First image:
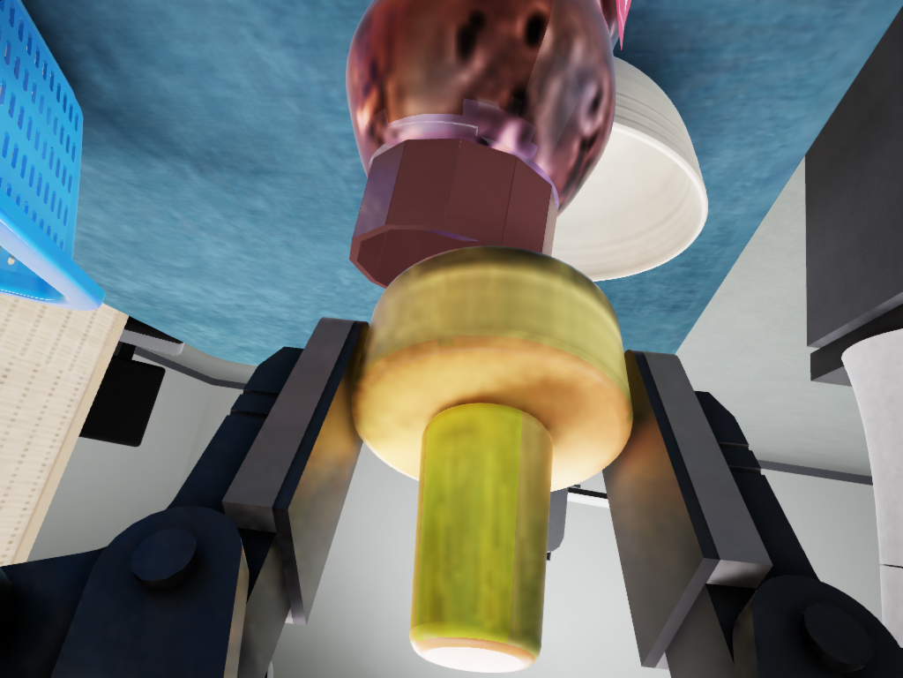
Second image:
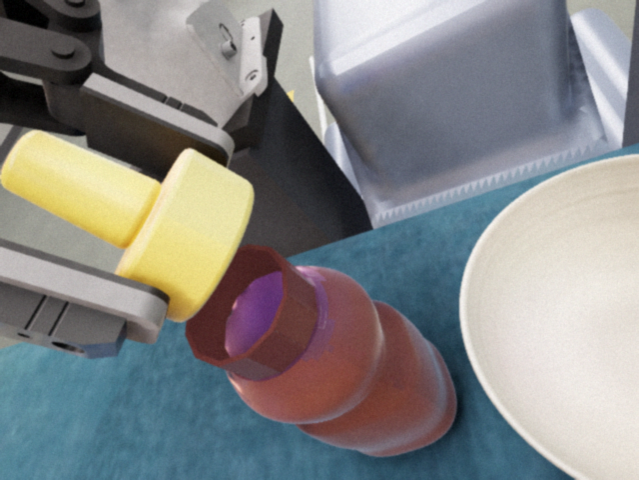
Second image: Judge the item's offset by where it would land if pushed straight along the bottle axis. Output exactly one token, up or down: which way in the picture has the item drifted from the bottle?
up
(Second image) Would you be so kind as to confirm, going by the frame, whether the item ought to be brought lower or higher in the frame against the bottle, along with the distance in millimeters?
Lower, 8 mm
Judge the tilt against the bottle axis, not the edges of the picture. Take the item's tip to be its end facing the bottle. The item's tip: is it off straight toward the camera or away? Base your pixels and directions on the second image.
Toward, by 24°.
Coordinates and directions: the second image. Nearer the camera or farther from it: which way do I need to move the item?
Nearer the camera.
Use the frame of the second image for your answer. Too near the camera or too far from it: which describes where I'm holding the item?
Too far from it.
